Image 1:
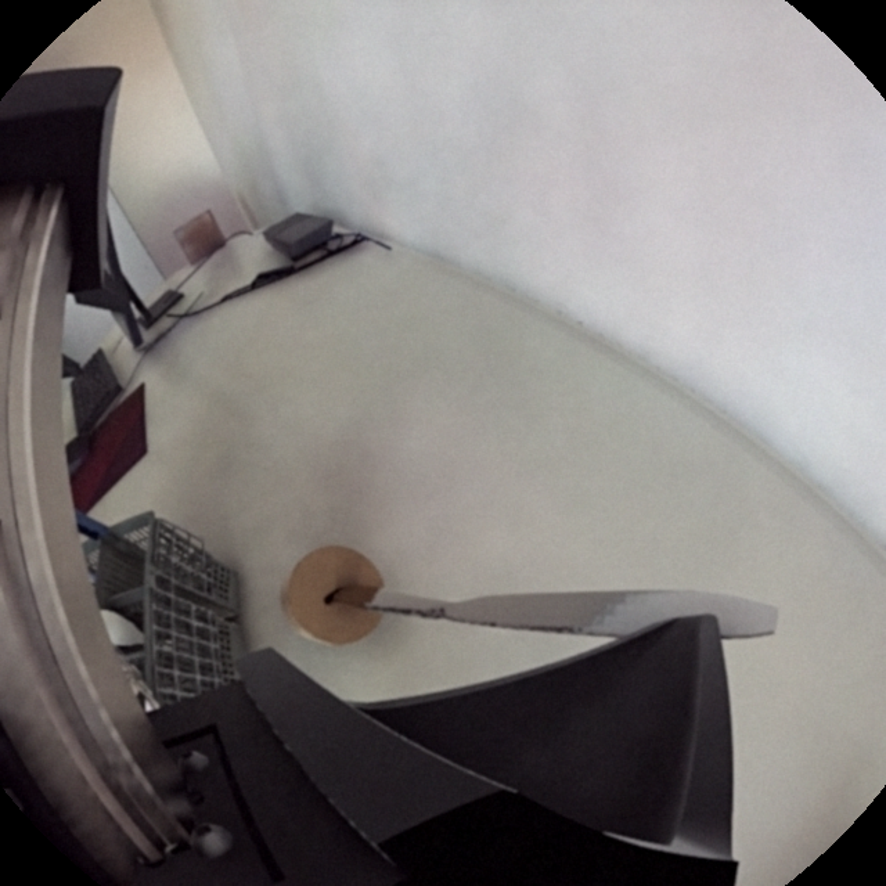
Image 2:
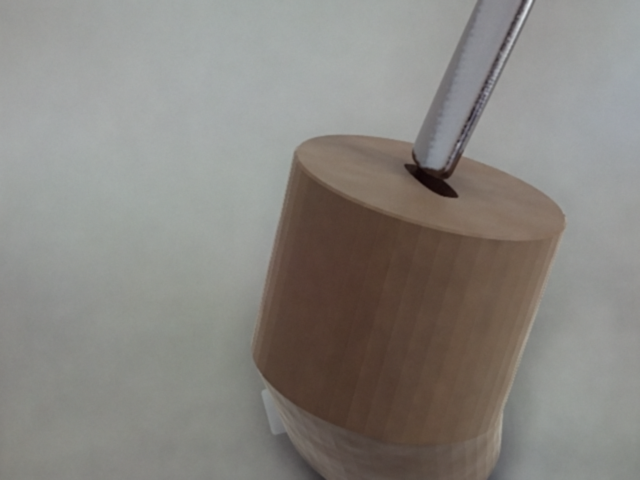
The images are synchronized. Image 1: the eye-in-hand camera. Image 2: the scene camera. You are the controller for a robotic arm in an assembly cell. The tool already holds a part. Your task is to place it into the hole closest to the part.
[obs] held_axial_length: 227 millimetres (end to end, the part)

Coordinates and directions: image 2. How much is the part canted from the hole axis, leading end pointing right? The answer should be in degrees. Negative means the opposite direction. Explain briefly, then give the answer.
Leading end at (427, 169)
30 mm back along its center line: (482, 50)
If it were straight, that would be at (462, 44)
The difference has a component of 20.5 px right
At about 4.45 px/mm, that's 20.5 / 4.45 = 4.6 mm
Its rear end leans asin(4.6 / 30) = 9° that way, so its leading end points left
=> -9

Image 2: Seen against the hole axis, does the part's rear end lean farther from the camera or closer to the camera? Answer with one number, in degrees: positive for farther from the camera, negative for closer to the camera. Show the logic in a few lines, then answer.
If it were straight, the part would be seen about 75° from end-on
It's seen about 80° from end-on
Its rear end leans 80 - 75 = 5° farther from the camera, so its leading end points closer to the camera
=> 5

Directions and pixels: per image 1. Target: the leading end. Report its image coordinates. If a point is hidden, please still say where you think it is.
(343, 592)

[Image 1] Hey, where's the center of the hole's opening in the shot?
(338, 594)

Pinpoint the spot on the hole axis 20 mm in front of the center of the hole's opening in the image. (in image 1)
(347, 592)

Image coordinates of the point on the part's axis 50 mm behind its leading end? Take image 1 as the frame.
(376, 599)

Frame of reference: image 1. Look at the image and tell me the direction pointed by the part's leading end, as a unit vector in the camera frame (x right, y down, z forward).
[-0.57, 0.27, 0.78]

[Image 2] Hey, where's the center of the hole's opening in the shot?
(430, 180)

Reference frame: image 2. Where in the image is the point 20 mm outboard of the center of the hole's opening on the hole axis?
(453, 97)

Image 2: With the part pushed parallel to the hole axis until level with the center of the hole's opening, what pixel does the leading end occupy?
(425, 175)

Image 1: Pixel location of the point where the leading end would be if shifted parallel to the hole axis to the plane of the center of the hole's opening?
(343, 592)
